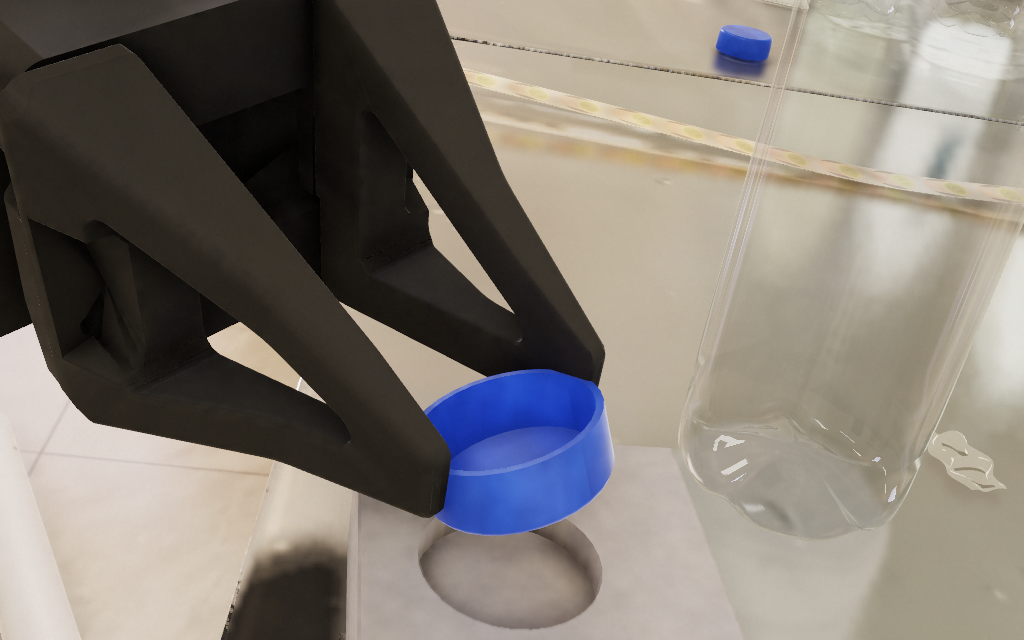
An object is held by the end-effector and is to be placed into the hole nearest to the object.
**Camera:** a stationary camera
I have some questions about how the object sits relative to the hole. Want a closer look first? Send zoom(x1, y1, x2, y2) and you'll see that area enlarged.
zoom(240, 200, 680, 640)
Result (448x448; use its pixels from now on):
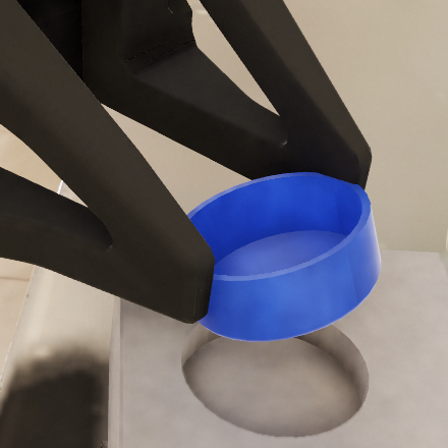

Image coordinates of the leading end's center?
(285, 285)

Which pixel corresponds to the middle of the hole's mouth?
(275, 365)

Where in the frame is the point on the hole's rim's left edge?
(182, 346)

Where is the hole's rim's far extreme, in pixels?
(287, 306)

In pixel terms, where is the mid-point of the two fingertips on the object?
(287, 239)

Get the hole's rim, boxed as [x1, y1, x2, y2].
[180, 304, 369, 436]

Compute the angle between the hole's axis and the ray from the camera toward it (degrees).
48°

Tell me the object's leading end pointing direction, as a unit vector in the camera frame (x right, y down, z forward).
[0.21, 0.89, 0.40]

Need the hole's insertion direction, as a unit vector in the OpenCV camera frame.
[-0.15, 0.85, 0.50]

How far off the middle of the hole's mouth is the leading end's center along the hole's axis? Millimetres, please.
26.4 mm

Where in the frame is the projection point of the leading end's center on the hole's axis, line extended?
(300, 240)

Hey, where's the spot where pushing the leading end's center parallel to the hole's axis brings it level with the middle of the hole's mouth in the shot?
(260, 415)

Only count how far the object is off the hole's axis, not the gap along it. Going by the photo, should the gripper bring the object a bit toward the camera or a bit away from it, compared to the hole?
A bit away from the camera, 12.0 mm.

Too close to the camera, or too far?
Too close.

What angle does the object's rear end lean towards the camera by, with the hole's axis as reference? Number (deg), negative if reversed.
-3

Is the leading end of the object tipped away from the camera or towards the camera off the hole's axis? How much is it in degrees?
Towards, 3°

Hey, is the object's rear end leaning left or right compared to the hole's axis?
Left

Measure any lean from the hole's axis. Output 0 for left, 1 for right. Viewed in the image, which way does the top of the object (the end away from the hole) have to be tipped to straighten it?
1
